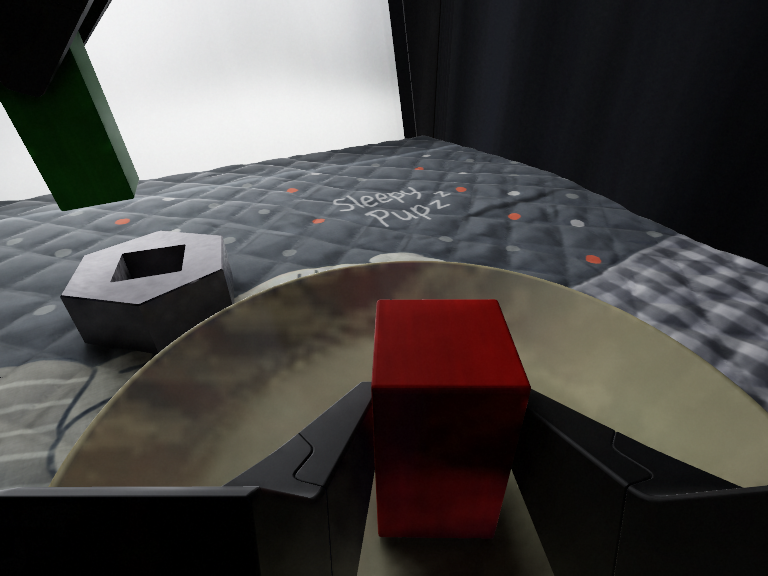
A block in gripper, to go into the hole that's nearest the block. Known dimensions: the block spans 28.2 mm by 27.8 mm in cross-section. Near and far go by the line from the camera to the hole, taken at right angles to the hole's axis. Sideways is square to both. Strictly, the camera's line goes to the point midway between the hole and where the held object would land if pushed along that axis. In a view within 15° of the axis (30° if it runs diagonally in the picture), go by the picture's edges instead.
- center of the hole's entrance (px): [150, 261]
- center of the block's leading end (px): [103, 194]
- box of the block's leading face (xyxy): [60, 179, 140, 212]
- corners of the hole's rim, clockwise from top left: [122, 253], [185, 244], [181, 271], [109, 282]
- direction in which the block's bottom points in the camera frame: [0.05, 0.82, 0.58]
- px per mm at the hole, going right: 2.3
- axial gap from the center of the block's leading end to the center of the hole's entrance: 31.7 mm

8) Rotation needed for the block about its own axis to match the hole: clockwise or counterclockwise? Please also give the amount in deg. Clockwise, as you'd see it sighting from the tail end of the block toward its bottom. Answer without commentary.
3° clockwise

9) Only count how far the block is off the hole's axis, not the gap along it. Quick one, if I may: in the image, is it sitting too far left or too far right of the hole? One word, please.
left

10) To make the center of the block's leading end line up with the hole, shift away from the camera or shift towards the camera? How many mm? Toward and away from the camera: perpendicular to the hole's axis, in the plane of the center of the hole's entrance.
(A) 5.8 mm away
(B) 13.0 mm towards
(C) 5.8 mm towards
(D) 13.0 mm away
B

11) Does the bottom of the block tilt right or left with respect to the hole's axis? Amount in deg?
3° right

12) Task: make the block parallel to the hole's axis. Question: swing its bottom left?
yes

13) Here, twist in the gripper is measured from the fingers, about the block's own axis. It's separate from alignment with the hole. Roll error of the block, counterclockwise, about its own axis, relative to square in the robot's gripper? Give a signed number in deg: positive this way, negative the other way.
-1

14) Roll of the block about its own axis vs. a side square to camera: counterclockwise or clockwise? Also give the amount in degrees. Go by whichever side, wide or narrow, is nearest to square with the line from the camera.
14° clockwise

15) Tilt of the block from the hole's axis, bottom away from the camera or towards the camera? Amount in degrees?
0°
